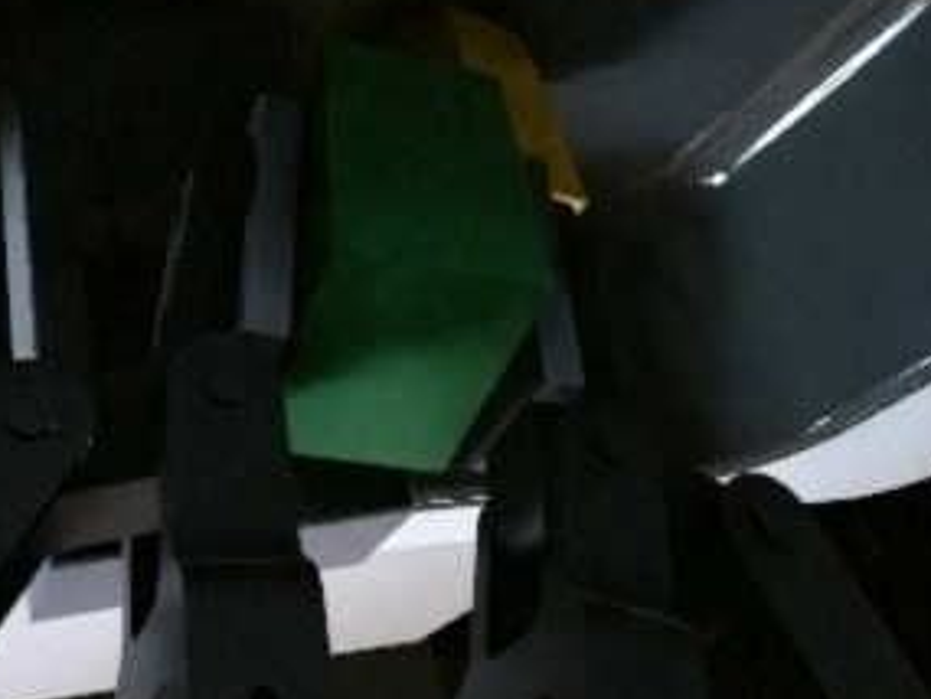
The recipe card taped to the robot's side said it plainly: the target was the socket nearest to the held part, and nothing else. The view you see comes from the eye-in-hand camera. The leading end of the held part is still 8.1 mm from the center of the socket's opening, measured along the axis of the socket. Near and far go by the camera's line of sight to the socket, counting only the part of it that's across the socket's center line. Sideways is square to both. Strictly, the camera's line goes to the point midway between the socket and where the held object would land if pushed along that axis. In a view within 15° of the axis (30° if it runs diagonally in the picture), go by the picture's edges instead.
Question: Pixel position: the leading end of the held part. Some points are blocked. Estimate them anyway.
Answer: [338, 339]
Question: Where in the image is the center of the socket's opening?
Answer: [192, 327]
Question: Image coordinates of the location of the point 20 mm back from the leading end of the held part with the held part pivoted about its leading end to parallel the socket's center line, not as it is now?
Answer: [385, 269]
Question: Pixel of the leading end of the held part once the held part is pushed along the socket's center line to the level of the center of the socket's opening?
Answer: [322, 364]
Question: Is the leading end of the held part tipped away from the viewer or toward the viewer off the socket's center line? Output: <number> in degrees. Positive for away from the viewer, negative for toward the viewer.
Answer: -11
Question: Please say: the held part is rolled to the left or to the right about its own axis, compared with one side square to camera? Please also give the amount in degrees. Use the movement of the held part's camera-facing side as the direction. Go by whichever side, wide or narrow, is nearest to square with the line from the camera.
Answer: 23° right
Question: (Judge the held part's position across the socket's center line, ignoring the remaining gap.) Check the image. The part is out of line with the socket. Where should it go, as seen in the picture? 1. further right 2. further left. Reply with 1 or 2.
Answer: 2
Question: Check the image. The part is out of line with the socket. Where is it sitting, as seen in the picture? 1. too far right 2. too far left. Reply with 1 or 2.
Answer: 1
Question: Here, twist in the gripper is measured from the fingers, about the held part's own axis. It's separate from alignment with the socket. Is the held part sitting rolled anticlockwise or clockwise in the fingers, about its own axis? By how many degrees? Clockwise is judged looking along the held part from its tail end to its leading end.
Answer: 1° anticlockwise
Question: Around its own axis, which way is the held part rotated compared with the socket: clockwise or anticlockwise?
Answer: clockwise
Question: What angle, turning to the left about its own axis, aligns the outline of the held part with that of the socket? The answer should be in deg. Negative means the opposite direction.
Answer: -14
